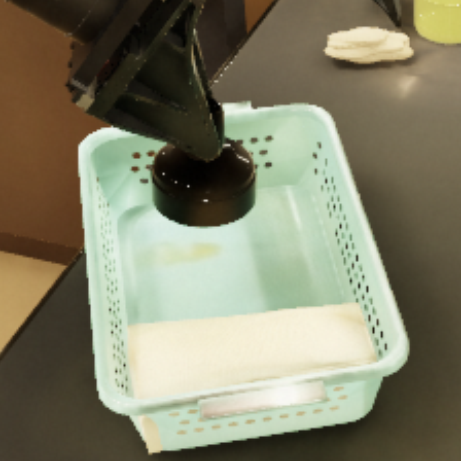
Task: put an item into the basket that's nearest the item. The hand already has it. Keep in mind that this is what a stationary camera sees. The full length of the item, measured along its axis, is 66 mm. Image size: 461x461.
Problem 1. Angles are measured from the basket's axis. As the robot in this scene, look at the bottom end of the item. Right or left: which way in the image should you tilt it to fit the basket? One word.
right
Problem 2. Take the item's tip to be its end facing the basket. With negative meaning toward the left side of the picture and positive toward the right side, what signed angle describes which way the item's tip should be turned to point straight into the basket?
+4°
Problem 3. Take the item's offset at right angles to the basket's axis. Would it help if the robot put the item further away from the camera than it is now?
No
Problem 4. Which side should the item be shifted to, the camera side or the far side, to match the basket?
The camera side, 26 mm.
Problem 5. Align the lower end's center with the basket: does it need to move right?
yes
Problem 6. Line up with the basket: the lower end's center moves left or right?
right
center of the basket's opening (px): (228, 234)
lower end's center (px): (204, 196)
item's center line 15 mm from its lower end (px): (203, 177)
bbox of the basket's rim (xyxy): [83, 103, 406, 404]
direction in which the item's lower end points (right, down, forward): [-0.06, 0.73, 0.68]
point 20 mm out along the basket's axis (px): (225, 208)
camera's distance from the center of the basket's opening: 81.7 cm
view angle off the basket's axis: 52 degrees
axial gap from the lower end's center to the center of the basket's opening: 12 mm
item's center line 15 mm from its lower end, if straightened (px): (202, 177)
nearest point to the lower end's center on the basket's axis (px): (226, 219)
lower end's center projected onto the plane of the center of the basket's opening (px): (206, 211)
